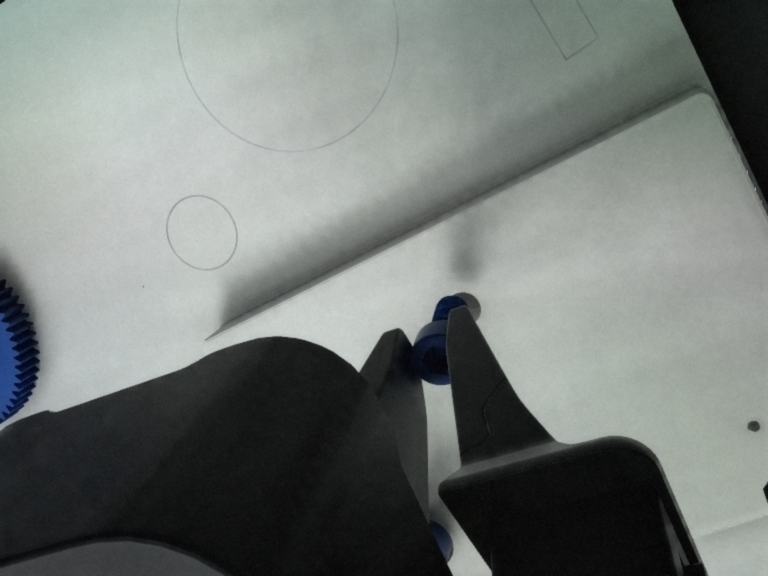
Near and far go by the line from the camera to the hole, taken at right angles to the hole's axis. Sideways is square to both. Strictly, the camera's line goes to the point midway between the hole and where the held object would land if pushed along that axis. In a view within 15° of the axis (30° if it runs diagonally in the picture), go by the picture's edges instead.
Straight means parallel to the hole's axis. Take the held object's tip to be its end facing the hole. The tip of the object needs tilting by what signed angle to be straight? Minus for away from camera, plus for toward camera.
-3°
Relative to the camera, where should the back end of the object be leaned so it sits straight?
Toward the camera
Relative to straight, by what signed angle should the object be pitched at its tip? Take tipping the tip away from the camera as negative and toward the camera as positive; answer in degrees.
-3°
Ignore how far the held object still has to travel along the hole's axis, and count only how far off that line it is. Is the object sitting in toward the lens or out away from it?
in
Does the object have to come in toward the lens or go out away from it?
out
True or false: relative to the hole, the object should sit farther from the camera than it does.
True
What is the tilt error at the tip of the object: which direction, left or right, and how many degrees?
Left, 5°
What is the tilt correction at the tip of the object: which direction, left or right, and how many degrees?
Right, 5°
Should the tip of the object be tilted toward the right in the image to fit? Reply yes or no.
yes
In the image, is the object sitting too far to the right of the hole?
No
